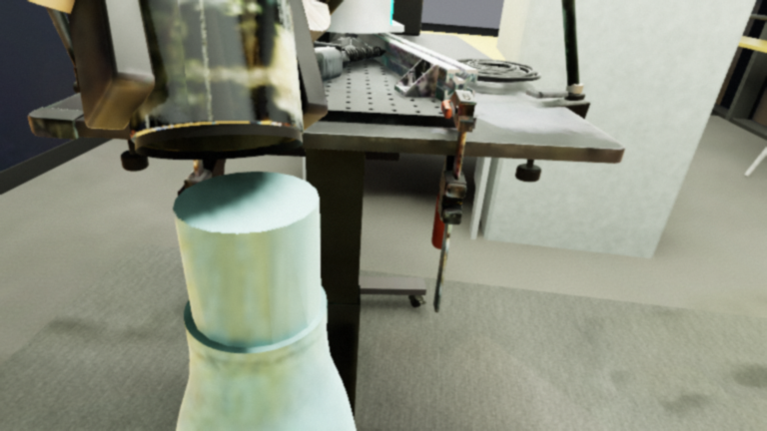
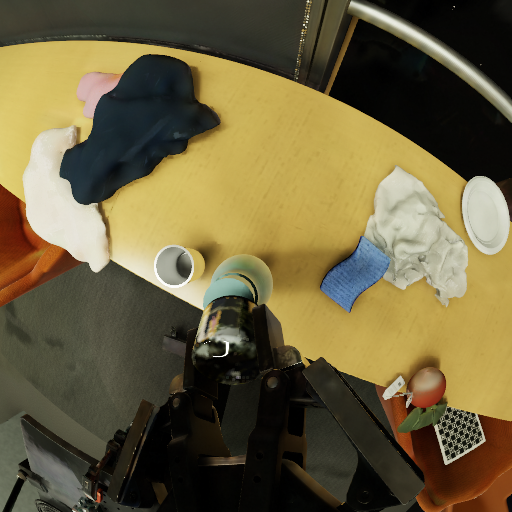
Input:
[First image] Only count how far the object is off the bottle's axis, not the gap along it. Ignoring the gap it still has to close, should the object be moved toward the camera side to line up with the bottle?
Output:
Yes

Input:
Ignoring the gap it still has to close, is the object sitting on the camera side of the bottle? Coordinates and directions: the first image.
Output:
No

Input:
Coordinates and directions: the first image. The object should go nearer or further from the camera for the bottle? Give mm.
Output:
Nearer, 8 mm.

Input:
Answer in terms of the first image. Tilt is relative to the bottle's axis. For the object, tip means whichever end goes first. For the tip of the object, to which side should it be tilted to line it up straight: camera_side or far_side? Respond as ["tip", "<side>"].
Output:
["tip", "far_side"]

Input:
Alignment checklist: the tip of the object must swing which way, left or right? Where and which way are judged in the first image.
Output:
left

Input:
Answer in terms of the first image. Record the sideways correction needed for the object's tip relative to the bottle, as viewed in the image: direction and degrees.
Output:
Left, 2°

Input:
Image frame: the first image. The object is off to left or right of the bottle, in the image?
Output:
Left
